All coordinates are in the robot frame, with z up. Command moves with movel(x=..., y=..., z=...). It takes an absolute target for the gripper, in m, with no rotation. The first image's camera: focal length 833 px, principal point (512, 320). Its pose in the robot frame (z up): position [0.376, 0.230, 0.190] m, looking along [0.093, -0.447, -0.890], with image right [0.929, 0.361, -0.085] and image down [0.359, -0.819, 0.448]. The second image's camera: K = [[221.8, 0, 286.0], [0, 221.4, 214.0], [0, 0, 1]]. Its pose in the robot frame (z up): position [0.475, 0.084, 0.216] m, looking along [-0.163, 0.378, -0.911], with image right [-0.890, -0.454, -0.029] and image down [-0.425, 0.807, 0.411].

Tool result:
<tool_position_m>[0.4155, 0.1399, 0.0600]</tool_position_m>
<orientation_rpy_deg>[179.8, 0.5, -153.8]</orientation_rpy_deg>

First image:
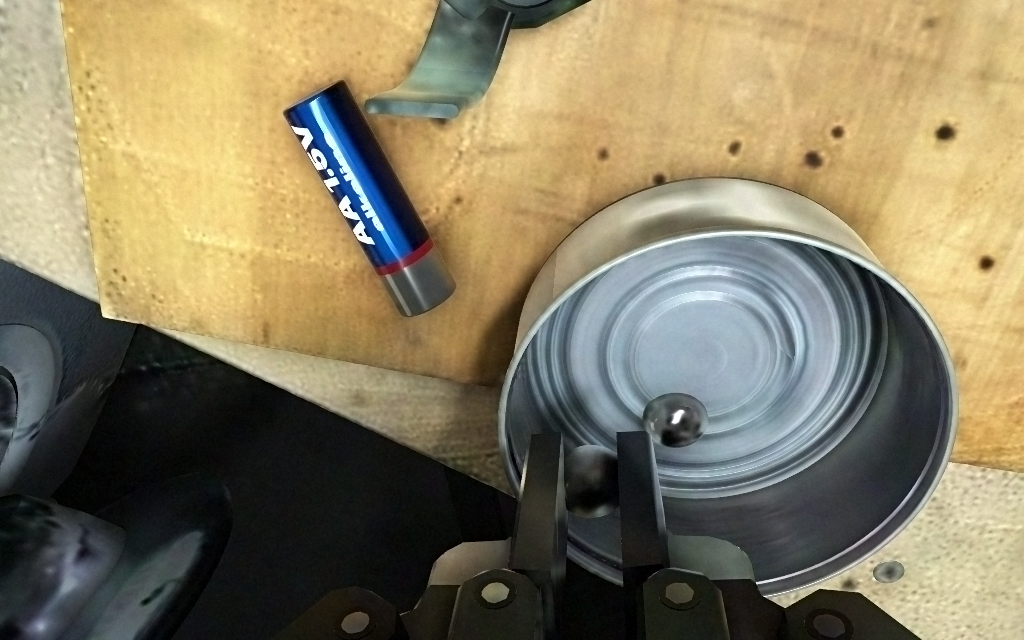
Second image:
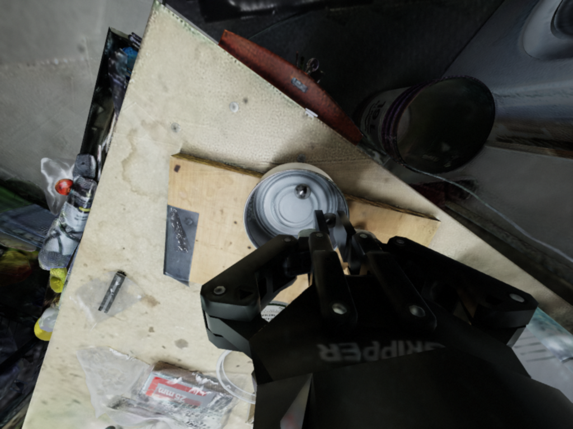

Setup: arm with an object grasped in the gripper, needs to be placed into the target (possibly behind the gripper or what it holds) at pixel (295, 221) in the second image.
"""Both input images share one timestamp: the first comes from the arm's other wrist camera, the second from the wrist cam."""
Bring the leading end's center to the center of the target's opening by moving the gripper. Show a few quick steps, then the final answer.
Now at [0.4155, 0.1399, 0.0600]
Move by [0.0203, 0.0153, -0.0056]
x: 0.4155 + 0.0203 = 0.4358
y: 0.1399 + 0.0153 = 0.1552
z: 0.0600 - 0.0056 = 0.0544
Final answer: movel(x=0.4358, y=0.1552, z=0.0544)

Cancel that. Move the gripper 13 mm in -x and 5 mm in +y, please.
movel(x=0.4025, y=0.1449, z=0.0600)
